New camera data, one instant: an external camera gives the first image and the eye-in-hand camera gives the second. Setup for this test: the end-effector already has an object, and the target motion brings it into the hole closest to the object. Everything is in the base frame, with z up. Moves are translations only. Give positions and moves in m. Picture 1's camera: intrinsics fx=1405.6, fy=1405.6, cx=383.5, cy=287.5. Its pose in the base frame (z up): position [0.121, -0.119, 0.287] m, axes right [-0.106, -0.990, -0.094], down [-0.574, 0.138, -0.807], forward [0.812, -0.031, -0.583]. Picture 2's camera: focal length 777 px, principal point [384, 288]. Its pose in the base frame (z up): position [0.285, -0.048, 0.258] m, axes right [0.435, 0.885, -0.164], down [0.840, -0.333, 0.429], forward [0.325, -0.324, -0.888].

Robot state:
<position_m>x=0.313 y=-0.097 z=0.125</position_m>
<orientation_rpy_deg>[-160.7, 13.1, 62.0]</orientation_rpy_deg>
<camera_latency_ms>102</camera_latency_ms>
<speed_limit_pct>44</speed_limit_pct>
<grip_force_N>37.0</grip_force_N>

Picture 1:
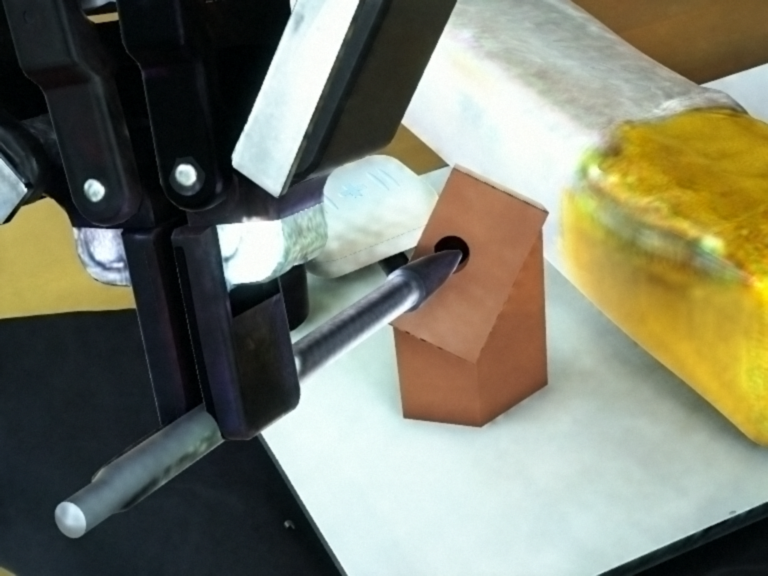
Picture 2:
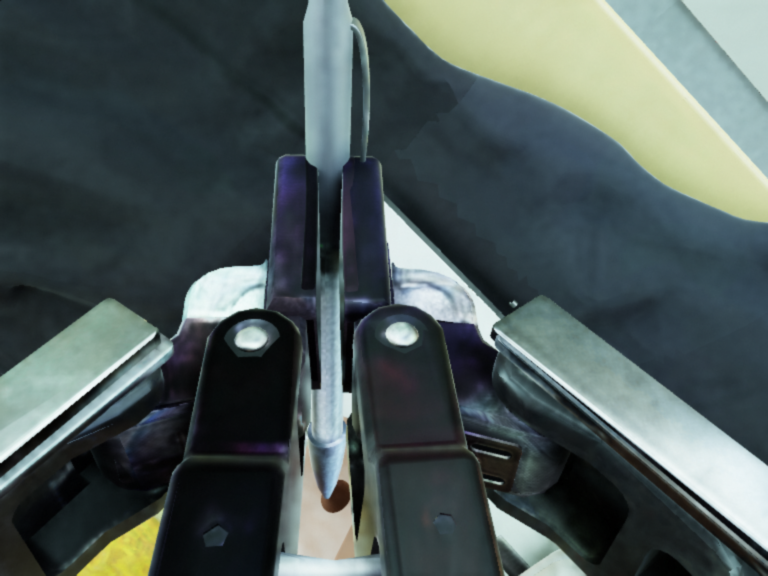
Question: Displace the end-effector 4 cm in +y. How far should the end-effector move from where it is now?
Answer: x=0.000 y=0.040 z=0.000
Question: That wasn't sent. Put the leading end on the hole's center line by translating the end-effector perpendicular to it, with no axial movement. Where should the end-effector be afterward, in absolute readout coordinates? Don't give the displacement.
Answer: x=0.313 y=-0.095 z=0.125
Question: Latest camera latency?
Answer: 102 ms
